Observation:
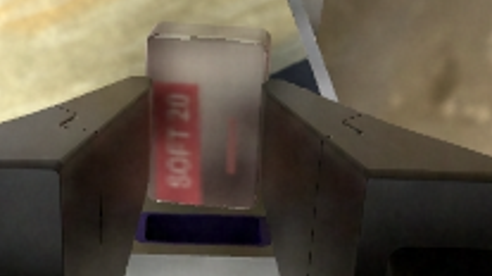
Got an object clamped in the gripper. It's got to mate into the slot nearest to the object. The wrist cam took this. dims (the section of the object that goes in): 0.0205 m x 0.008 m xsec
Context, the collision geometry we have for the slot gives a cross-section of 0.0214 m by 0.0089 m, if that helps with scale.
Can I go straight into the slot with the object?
No. Swing the object's tail end 5° nearer to the camera, pivoting on its leading end. Turn it 8° anticlockwise, as seen from its tail end. Then push it straight in.
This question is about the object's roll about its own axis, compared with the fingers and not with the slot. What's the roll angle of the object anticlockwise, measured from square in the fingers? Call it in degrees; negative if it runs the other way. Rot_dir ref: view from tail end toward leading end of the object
-8
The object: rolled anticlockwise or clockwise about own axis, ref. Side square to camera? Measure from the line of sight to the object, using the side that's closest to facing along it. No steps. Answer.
Clockwise
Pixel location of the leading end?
[203, 197]
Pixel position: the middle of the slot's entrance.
[203, 229]
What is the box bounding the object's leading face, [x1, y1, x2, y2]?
[145, 183, 260, 212]
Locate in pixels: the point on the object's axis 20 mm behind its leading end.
[207, 95]
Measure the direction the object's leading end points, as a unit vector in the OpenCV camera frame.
[-0.02, 0.90, 0.44]
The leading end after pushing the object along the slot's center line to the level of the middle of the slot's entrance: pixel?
[202, 229]
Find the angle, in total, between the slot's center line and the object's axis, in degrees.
5
